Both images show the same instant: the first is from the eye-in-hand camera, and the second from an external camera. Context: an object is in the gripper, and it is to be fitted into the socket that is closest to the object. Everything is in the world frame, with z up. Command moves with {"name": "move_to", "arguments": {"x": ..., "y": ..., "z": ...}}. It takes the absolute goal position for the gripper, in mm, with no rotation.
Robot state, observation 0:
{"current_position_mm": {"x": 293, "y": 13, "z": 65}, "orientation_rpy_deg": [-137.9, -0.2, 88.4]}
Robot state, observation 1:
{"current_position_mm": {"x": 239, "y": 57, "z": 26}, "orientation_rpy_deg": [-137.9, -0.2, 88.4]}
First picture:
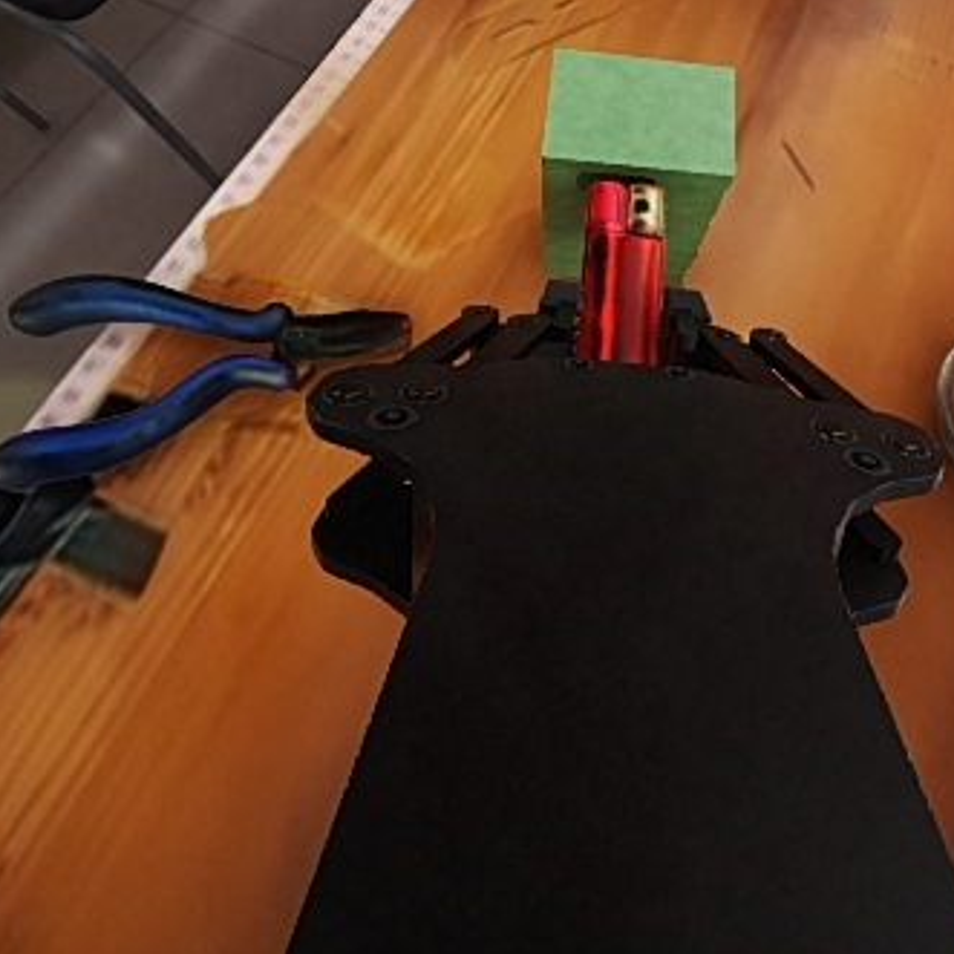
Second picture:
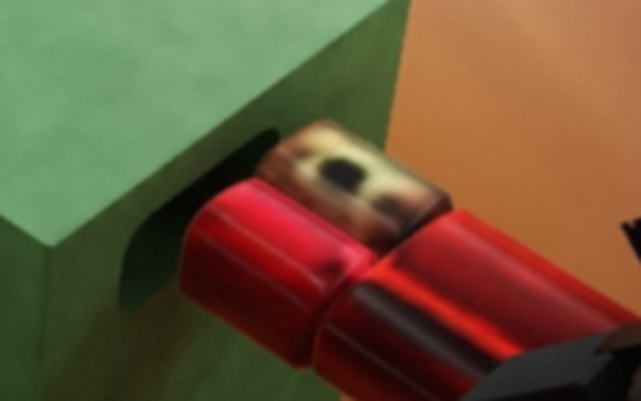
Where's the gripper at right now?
{"x": 239, "y": 57, "z": 26}

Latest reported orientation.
[-137.9, -0.2, 88.4]

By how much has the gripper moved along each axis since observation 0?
{"x": -54, "y": 44, "z": -39}
